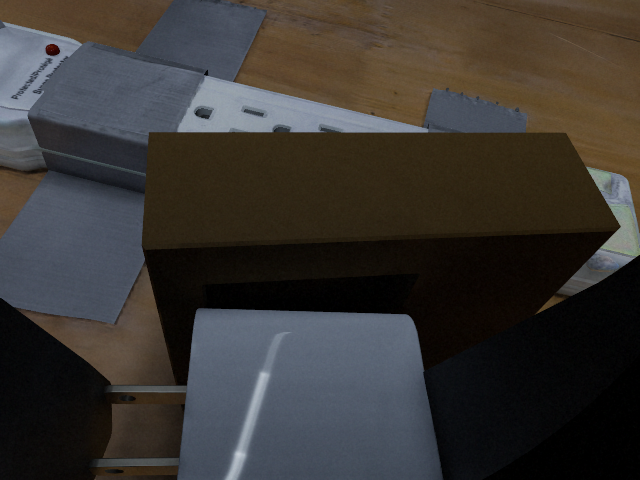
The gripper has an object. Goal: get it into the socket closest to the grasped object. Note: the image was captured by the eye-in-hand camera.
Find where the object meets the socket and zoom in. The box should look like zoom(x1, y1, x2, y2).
zoom(140, 100, 520, 480)
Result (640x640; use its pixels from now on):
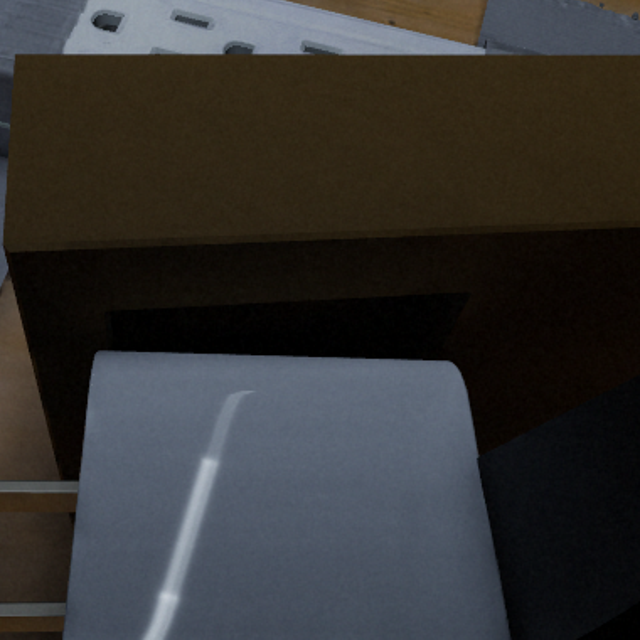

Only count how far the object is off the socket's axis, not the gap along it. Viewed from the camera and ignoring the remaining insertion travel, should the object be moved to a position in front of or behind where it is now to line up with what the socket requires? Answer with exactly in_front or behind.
in_front

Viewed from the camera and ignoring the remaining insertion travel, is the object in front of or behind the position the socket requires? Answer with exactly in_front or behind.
behind
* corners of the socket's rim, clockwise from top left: (104, 311), (472, 291), (416, 395), (114, 418)

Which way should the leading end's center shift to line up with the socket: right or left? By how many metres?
right, 0.0020 m

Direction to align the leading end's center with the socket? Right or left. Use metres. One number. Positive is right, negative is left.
0.0020

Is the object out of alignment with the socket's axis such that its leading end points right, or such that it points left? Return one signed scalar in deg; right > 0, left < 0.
5

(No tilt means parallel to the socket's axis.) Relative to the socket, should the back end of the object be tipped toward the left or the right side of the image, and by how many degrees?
Toward the right side, 5 degrees
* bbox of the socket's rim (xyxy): [104, 291, 472, 418]
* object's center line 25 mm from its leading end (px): (274, 591)
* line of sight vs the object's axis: 63°
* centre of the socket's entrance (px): (281, 359)
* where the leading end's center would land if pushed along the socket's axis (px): (266, 369)
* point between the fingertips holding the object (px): (192, 516)
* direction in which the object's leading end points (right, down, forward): [-0.05, -0.80, 0.59]

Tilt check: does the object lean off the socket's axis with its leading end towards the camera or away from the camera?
away

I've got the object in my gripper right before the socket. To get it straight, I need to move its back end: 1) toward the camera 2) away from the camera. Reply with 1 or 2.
2

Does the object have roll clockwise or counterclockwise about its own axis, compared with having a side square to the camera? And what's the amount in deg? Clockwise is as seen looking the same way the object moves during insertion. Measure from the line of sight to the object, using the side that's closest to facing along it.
clockwise, 7°
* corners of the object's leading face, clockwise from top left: (96, 339), (450, 350), (409, 421), (102, 415)
